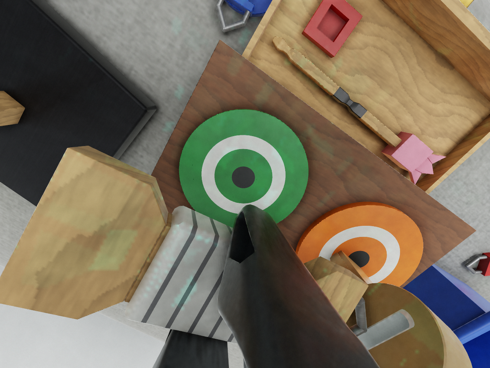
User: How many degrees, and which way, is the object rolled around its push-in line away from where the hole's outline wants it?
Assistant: 19° counterclockwise.
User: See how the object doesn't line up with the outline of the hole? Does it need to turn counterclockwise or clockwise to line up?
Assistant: clockwise
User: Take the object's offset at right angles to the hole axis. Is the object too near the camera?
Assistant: No
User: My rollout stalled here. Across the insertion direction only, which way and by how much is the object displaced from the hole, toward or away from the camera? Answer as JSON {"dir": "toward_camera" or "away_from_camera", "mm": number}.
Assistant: {"dir": "away_from_camera", "mm": 2.7}
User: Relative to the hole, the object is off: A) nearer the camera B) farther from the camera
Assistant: B
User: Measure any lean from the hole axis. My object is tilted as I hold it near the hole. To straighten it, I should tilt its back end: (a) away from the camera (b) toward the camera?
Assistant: a
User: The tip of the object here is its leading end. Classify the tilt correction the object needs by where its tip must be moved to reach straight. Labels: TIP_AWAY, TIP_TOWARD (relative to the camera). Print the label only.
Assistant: TIP_TOWARD
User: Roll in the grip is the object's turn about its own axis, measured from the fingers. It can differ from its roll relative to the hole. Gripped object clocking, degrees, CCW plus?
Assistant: +18°
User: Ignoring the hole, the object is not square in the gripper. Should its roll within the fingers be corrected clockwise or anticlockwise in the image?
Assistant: Clockwise
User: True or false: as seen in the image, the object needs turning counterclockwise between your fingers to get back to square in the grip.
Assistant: False
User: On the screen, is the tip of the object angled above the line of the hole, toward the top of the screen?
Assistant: Yes
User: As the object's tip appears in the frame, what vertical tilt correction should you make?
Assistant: Tip tilted down
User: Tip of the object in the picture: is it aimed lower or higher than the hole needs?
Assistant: higher
